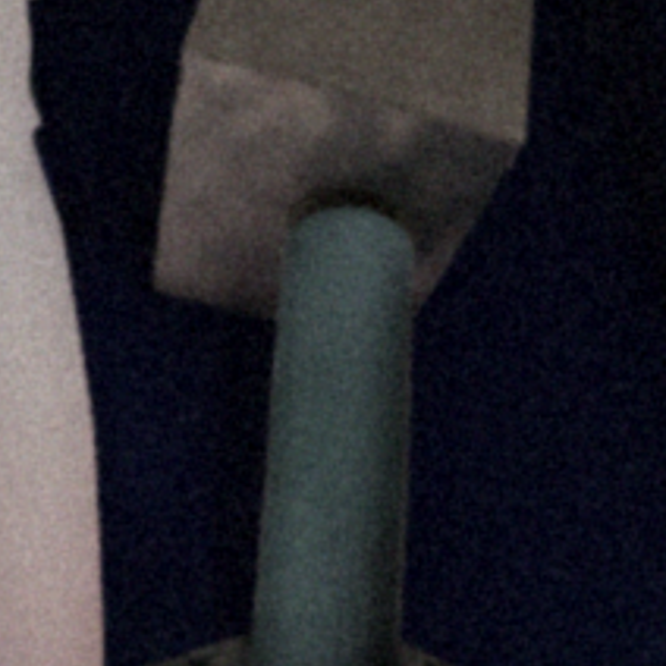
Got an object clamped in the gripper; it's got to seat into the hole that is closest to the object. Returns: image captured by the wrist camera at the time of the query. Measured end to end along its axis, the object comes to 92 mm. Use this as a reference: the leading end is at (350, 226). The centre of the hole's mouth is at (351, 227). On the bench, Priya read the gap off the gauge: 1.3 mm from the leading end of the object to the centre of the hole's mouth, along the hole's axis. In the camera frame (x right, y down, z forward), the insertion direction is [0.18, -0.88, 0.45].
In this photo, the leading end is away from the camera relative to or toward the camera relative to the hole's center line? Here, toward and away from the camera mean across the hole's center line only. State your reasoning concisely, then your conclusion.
Leading end at (350, 226), hole at (351, 227)
Gap along the axis ≈ 1.3 mm
Pushed straight in, it lands at (351, 218)
Its miss has a component of 8.8 px toward the camera
Scale that way ≈ 4.04 px/mm
Offset = 8.8 / 4.04 = 2.2 mm
Final answer: Toward

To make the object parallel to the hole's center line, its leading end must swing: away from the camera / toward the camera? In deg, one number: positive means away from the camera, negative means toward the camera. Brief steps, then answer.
If it were straight, the object would be seen about 56° from end-on
It's seen about 62° from end-on
Its tail end leans 62 - 56 = 6° away from the camera, so its leading end points toward the camera
Final answer: 6

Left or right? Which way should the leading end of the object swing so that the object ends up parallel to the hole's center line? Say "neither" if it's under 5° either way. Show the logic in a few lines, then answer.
Leading end at (350, 226)
50 mm back along its center line: (326, 590)
If it were straight, that would be at (281, 575)
The difference has a component of 48.6 px right
At about 8.33 px/mm, that's 48.6 / 8.33 = 5.8 mm
Its tail end leans asin(5.8 / 50) = 7° that way, so its leading end points left
Final answer: Right
